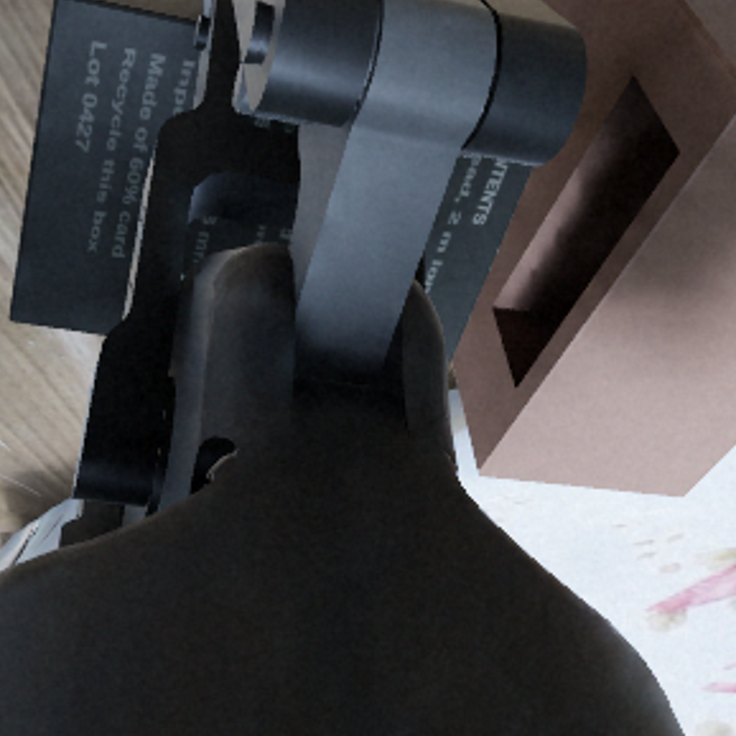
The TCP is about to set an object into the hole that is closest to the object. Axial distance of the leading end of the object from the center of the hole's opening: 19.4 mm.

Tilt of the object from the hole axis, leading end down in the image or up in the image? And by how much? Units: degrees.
1° down

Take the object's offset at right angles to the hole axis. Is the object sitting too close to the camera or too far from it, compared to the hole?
Too far

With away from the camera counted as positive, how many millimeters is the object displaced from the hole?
2.0 mm

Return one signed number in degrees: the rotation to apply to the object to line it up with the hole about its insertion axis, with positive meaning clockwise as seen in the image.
12

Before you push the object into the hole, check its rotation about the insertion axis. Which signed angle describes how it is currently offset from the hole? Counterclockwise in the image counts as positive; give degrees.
+12°

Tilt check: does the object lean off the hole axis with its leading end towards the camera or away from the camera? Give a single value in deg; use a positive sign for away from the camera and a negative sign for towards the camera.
-1

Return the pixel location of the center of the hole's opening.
(570, 242)

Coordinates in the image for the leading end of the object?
(481, 226)

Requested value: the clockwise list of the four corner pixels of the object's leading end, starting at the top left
(525, 55), (563, 99), (441, 388), (419, 323)

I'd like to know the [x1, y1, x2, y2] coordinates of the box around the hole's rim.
[491, 73, 680, 389]

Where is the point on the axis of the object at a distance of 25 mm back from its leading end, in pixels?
(368, 205)

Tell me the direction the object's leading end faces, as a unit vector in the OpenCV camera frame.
[0.97, 0.18, 0.16]

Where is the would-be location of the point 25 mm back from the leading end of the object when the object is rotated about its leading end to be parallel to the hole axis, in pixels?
(368, 208)

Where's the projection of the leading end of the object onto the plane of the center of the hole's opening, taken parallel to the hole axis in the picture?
(566, 239)
